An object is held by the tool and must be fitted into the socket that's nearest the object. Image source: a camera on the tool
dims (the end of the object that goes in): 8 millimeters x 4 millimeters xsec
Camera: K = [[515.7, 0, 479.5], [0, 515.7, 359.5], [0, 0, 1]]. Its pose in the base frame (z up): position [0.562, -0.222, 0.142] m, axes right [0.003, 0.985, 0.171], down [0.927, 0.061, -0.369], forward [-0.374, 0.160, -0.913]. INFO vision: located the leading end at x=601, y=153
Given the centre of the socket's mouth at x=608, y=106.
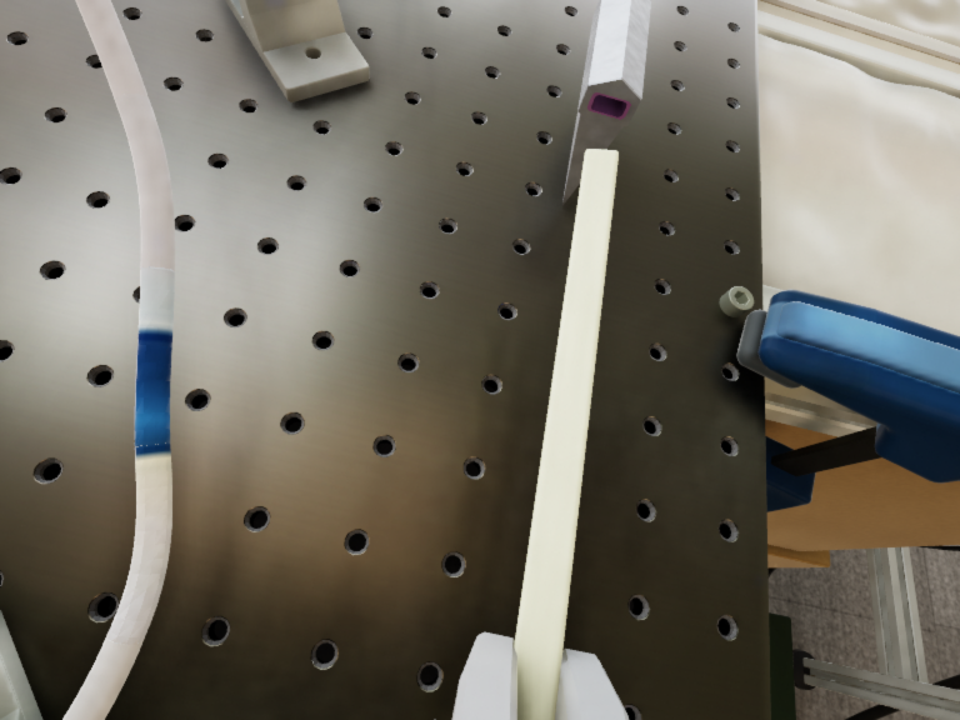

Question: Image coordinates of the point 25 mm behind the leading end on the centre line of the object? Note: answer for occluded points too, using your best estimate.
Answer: x=590, y=240

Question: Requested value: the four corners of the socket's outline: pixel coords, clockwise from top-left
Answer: x=596, y=94, x=628, y=103, x=620, y=118, x=589, y=109

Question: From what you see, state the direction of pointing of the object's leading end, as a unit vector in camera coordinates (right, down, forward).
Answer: [0.18, -0.92, 0.36]

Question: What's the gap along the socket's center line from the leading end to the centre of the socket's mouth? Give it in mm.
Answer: 27.0 mm

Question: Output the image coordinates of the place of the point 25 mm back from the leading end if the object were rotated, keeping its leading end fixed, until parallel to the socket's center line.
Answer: x=590, y=236

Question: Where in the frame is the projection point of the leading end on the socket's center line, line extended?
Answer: x=599, y=180

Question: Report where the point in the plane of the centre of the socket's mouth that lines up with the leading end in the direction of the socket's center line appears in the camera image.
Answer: x=611, y=78

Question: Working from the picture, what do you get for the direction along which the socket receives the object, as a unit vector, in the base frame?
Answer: [-0.98, 0.20, 0.00]

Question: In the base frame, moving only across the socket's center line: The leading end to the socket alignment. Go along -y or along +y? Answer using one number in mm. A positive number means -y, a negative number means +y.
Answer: -2.6

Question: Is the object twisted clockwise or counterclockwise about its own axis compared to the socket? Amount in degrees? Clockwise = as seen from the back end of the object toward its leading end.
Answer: 15° counterclockwise

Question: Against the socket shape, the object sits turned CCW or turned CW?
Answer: CCW

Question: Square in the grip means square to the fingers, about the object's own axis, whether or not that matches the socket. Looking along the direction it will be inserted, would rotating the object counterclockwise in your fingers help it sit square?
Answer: No

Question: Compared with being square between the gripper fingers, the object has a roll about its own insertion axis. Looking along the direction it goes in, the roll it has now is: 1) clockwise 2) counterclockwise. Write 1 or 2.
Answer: 2

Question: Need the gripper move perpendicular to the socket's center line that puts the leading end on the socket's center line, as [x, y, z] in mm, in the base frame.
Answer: [0.5, 2.6, -8.1]

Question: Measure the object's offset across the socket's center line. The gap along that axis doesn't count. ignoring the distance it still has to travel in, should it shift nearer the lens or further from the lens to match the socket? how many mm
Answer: further from the lens, 8.6 mm

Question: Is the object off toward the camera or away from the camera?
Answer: toward the camera

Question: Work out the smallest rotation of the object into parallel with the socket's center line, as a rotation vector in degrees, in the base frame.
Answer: [-1, -3, -1]
